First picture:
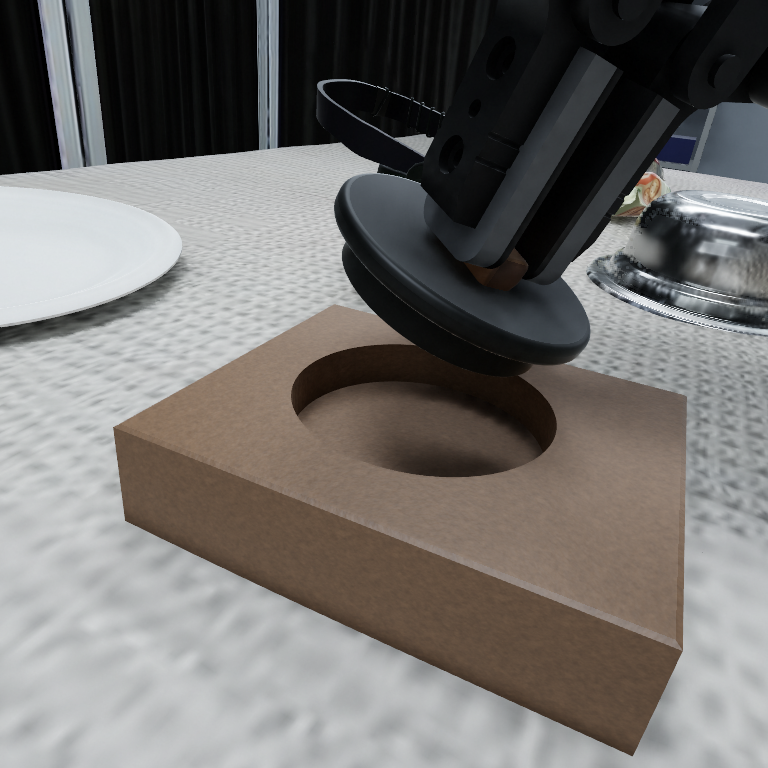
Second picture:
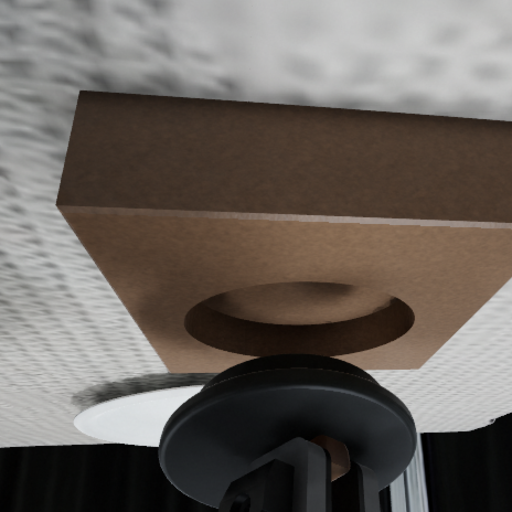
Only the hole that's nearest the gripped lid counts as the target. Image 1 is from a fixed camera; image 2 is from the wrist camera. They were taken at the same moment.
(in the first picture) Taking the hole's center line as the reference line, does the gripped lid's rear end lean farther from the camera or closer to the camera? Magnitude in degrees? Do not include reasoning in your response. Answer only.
Closer, 7 degrees

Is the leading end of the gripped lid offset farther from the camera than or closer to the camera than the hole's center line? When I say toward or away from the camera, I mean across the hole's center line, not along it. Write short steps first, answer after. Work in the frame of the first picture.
The first picture: leading end at (441, 300), hole at (423, 398)
The second picture: leading end at (292, 414), hole at (302, 327)
Let g be the gap along the axis, d the offset away from the first picture's camera, and s the offset to the right in the first picture
s ≈ 0.8 mm
In the first picture it looks 21.6 mm out along the axis: 0.88 g + 0.47 d = 21.6
In the second picture it looks -2.8 mm across the axis (right is positive): -0.97 d - 0.24 s = -2.8
Solving: g = 23.1 mm, d = 2.7 mm
Final answer: Farther

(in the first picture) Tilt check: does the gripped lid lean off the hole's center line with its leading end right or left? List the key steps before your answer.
Leading end at (441, 300)
10 mm back along its center line: (466, 262)
If it were straight, that would be at (448, 255)
The difference has a component of 18.7 px right
At about 4.81 px/mm, that's 18.7 / 4.81 = 3.9 mm
Its rear end leans asin(3.9 / 10) = 23° that way, so its leading end points left
Final answer: Left

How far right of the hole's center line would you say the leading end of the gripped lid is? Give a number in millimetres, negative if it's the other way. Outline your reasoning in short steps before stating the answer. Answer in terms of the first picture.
Leading end at (441, 300), hole at (423, 398)
Gap along the axis ≈ 23.1 mm
Pushed straight in, it lands at (427, 393)
Its miss has a component of 3.3 px right
Scale that way ≈ 4.31 px/mm
Offset = 3.3 / 4.31 = 0.8 mm
Final answer: 0.8
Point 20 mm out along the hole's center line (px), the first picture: (435, 317)
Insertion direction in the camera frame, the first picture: [-0.10, 0.88, 0.46]
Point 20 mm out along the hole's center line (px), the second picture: (303, 402)
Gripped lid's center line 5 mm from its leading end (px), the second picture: (292, 432)
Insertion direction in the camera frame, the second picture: [-0.06, -0.91, 0.40]
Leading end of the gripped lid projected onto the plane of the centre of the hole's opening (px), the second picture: (292, 327)
